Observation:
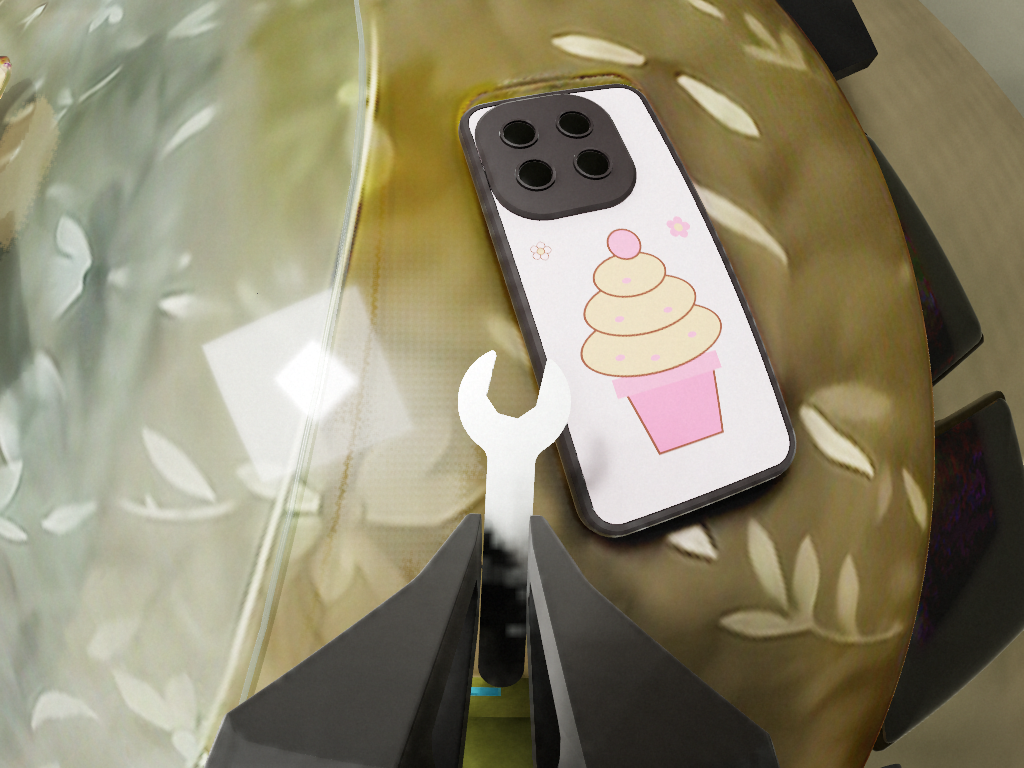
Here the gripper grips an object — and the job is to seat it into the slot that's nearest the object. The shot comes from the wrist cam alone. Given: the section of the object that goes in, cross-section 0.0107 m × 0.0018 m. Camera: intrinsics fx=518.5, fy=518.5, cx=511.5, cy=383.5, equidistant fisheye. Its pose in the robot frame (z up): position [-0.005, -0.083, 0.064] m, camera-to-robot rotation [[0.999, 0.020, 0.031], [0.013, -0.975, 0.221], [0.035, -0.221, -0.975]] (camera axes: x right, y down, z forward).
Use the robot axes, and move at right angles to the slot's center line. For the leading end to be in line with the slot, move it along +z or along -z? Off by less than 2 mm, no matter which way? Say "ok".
-z

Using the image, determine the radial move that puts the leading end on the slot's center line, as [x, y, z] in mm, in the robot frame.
[-6.2, 1.4, -2.8]

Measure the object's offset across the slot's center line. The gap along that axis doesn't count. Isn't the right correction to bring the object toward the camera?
No

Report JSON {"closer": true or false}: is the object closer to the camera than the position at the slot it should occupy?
{"closer": true}

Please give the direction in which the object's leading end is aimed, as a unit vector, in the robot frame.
[-0.03, -1.00, -0.06]

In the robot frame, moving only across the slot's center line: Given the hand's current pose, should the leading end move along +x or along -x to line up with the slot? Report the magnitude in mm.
-x, 6.2 mm

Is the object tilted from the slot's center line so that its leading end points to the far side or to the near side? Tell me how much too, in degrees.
Near side, 23 deg

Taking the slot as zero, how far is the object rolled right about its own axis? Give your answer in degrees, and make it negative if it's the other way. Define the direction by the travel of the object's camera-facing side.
-4

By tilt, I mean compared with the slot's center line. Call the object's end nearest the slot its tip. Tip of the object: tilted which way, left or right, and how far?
2° to the left

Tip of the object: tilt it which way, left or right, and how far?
2° to the right

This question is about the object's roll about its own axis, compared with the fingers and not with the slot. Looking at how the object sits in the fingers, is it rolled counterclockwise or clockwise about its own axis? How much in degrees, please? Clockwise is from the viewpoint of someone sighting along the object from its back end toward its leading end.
Clockwise, 3 deg

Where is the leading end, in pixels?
[500, 685]

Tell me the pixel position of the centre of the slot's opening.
[474, 691]

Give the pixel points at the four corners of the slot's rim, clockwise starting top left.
[451, 686], [498, 688], [498, 695], [450, 694]

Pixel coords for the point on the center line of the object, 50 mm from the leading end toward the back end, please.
[509, 477]

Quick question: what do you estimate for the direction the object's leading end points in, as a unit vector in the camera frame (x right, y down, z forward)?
[-0.04, 0.99, -0.16]

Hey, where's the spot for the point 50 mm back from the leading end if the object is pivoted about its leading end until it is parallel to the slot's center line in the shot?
[504, 499]

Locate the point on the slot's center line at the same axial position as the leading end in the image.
[474, 676]

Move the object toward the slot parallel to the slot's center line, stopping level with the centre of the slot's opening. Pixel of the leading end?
[500, 700]

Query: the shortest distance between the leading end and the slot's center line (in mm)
7.0 mm
